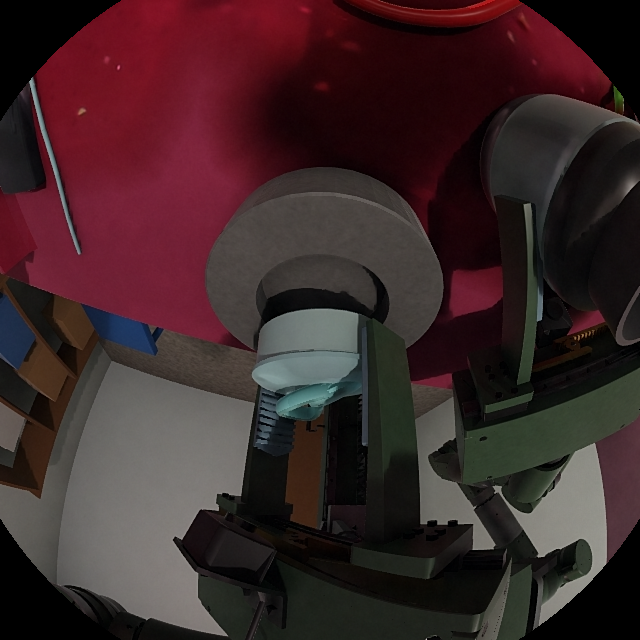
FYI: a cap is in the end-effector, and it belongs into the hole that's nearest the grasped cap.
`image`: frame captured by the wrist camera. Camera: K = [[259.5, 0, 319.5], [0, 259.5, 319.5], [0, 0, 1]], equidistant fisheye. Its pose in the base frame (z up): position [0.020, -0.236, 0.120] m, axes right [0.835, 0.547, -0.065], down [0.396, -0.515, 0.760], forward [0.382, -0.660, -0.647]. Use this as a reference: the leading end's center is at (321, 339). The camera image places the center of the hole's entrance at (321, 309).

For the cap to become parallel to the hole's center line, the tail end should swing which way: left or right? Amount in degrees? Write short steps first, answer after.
Leading end at (321, 339)
30 mm back along its center line: (321, 397)
If it were straight, that would be at (317, 392)
The difference has a component of 4.6 px right
At about 2.17 px/mm, that's 4.6 / 2.17 = 2.1 mm
Its tail end leans asin(2.1 / 30) = 4° that way, so its leading end points left
=> left, 4°
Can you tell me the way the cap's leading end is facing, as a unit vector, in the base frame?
[-0.16, 0.13, -0.98]
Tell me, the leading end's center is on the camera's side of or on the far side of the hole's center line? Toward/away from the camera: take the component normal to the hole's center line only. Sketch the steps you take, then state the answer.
Leading end at (321, 339), hole at (321, 309)
Gap along the axis ≈ 7.9 mm
Pushed straight in, it lands at (322, 327)
Its miss has a component of 17.9 px away from the camera
Scale that way ≈ 1.27 px/mm
Offset = 17.9 / 1.27 = 14.1 mm
=> far side
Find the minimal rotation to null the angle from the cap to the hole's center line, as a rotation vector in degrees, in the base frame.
[-8, -9, 0]
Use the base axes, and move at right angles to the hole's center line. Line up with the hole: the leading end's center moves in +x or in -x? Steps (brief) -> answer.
Move right ≈ -1.0 mm, along [0.86, 0.51, 0.00]
Move away from the camera ≈ -14.1 mm, along [0.51, -0.86, 0.00]
x: -1.0 × 0.86 + -14.1 × 0.51 = -8.1 mm
=> -x
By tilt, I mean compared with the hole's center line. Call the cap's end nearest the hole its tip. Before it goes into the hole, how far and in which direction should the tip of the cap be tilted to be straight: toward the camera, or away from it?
11° away from the camera
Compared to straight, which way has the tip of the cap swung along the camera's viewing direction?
Toward the camera
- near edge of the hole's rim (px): (325, 254)
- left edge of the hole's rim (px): (256, 304)
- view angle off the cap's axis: 65°
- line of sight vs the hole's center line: 47°
